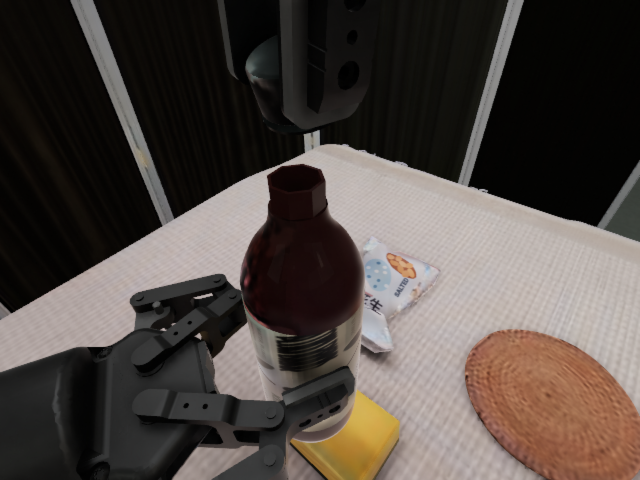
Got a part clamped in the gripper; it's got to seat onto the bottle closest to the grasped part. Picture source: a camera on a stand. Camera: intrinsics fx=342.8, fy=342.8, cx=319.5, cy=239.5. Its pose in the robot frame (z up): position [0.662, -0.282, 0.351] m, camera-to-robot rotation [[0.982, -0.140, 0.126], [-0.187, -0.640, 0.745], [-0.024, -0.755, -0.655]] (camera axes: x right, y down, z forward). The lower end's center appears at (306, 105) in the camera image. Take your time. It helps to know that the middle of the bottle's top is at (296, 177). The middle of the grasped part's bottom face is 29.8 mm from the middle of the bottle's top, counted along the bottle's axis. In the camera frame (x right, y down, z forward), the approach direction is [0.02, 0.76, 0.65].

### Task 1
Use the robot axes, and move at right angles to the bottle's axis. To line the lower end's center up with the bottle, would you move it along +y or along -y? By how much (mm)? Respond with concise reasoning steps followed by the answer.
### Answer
Move right ≈ -5.3 mm, along [0.99, -0.12, 0.00]
Move farther from the camera ≈ 5.6 mm, along [0.12, 0.99, 0.00]
y: -5.3 × -0.12 + 5.6 × 0.99 = 6.2 mm
Answer: +y, 6.2 mm
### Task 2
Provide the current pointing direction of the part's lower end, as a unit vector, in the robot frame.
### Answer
[0.22, 0.18, -0.96]
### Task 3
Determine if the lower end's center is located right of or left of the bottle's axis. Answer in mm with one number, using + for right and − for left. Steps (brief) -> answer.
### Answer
Lower end at (306, 105), bottle at (296, 177)
Gap along the axis ≈ 29.8 mm
Pushed straight on, it lands at (309, 184)
Its miss has a component of 13.5 px right
Scale that way ≈ 2.57 px/mm
Offset = 13.5 / 2.57 = 5.3 mm
Answer: 5.3
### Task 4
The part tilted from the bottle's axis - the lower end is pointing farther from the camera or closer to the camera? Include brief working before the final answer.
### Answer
If it were straight, the part would be seen about 71° from end-on
It's seen about 59° from end-on
Its tail end leans 71 - 59 = 12° closer to the camera, so its lower end points farther from the camera
Answer: Farther
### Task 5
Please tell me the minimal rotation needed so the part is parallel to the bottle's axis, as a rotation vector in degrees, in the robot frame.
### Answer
[-11, 13, 0]
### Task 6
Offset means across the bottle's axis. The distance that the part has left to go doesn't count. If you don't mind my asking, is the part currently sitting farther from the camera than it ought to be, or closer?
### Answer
closer
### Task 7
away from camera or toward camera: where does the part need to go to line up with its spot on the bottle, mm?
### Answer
away from camera, 5.6 mm
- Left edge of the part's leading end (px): (262, 116)
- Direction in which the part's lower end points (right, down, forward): [0.21, 0.58, 0.79]
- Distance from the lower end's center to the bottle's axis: 7.7 mm
